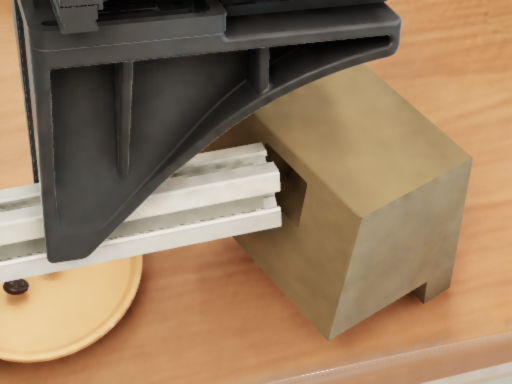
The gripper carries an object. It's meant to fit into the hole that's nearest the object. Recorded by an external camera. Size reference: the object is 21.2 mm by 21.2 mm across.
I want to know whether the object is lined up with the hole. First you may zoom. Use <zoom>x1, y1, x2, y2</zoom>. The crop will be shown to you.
<zoom>80, 40, 330, 290</zoom>
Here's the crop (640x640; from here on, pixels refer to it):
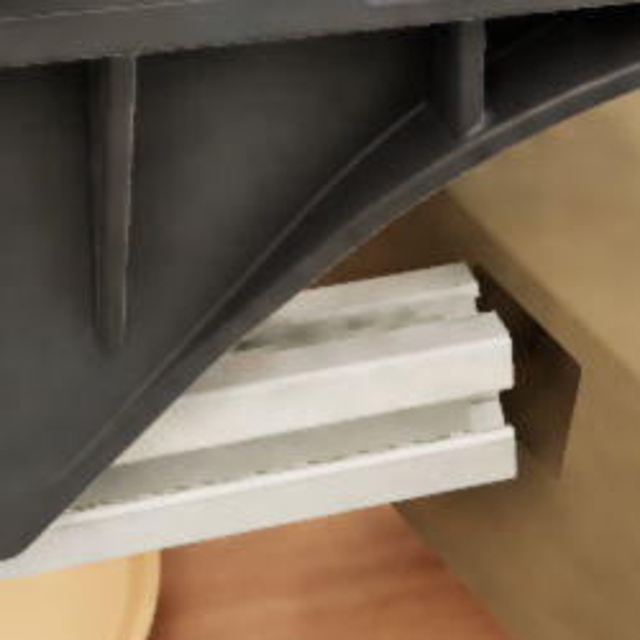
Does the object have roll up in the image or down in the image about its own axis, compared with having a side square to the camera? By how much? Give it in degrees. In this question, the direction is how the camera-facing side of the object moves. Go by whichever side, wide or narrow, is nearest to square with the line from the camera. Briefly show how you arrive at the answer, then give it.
Across its leading end, its midline runs from (485, 297) to (491, 438)
Square to the camera, that would run from (473, 287) to (504, 450)
So it's rolled about 33° down in the image
So: down, 33°
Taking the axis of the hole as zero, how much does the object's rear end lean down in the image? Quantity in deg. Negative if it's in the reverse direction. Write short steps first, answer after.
Leading end at (488, 368)
30 mm back along its center line: (259, 412)
If it were straight, that would be at (296, 462)
The difference has a component of 61.9 px up in the image
At about 8.08 px/mm, that's 61.9 / 8.08 = 7.7 mm
Its rear end leans asin(7.7 / 30) = 15° that way, so its leading end points down in the image
So: -15
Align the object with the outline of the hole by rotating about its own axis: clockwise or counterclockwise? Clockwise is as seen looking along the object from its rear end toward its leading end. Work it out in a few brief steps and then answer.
Across its leading end, its midline runs from (485, 297) to (491, 438)
Matched to the hole, that would run from (493, 312) to (483, 422)
So it's rolled about 18° counterclockwise
So: clockwise
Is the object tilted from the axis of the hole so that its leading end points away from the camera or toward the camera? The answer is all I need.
toward
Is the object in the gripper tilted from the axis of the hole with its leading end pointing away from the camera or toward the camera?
toward
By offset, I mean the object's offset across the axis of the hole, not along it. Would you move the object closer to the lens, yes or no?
No
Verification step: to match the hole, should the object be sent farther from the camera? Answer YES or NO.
YES
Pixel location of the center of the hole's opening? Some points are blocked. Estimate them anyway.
(516, 371)
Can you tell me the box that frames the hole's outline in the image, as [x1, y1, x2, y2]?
[455, 259, 582, 482]
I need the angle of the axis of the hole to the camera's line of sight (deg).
60°
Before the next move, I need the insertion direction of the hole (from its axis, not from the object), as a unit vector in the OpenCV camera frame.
[0.79, -0.39, 0.48]
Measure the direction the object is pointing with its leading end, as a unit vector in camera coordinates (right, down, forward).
[0.96, -0.18, 0.22]
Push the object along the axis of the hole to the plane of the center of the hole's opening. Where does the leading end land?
(524, 351)
